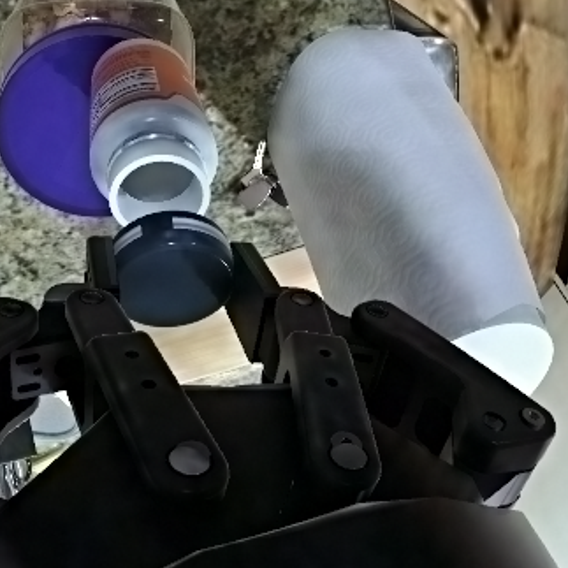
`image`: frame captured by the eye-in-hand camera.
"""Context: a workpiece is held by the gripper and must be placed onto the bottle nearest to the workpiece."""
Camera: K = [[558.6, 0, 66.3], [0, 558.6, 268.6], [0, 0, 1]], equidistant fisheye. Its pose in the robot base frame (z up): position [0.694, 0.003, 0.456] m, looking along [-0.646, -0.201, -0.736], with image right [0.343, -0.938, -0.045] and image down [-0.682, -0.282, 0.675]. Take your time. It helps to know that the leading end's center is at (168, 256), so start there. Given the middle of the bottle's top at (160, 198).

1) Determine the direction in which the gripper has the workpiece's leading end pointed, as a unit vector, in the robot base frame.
[0.06, 0.05, -1.00]
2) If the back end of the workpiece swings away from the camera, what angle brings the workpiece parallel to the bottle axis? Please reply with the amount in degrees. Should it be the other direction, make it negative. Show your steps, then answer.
If it were straight, the workpiece would be seen about 42° from end-on
It's seen about 46° from end-on
Its back end leans 46 - 42 = 4° further from the camera, so its leading end points nearer to the camera
Answer: -4
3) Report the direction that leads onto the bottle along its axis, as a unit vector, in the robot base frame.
[0.00, 0.00, -1.00]
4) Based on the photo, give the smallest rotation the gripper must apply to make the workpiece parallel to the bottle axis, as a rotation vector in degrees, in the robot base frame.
[-3, 4, 0]
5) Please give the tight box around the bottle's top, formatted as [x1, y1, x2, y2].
[108, 154, 210, 238]
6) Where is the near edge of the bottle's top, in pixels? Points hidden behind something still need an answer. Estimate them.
(153, 154)
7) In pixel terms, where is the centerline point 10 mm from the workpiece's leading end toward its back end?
(171, 280)
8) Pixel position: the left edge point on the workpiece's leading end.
(107, 265)
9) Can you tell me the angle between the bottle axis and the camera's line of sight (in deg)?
36 deg
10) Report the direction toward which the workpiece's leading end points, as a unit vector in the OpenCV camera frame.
[0.02, -0.73, 0.68]
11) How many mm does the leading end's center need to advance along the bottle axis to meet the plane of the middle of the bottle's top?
31.3 mm
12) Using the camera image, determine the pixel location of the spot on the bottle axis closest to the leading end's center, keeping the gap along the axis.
(168, 256)
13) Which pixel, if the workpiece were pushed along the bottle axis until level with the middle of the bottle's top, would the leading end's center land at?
(160, 198)
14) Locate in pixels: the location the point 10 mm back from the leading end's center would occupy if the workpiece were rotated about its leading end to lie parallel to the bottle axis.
(171, 278)
